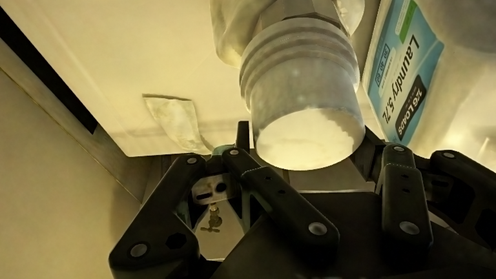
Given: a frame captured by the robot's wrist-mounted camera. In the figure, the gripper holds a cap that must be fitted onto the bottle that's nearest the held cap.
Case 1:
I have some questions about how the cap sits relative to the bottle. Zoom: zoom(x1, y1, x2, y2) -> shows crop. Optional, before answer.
zoom(160, 0, 390, 230)
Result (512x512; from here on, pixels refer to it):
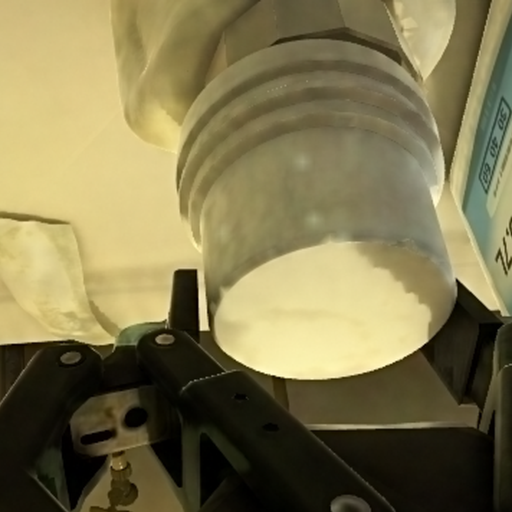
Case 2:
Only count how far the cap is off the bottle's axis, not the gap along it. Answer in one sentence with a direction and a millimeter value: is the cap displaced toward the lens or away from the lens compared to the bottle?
It is displaced 3.1 mm away from the lens.
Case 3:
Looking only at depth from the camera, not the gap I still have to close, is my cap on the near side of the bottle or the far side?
It's on the far side.
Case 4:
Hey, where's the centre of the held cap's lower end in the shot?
[300, 153]
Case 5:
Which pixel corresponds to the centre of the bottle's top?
[314, 134]
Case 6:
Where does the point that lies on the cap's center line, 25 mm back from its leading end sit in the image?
[310, 210]
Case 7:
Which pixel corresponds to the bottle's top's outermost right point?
[427, 104]
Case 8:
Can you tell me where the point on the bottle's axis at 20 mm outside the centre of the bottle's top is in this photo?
[324, 178]
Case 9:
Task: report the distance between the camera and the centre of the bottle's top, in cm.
18.9 cm
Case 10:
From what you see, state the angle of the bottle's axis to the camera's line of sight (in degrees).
38.4
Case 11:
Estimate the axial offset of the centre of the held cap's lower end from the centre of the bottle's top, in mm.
3.1
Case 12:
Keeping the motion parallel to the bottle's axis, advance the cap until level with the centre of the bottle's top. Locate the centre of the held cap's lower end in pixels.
[299, 146]
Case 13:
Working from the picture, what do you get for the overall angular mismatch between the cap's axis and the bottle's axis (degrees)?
0.8
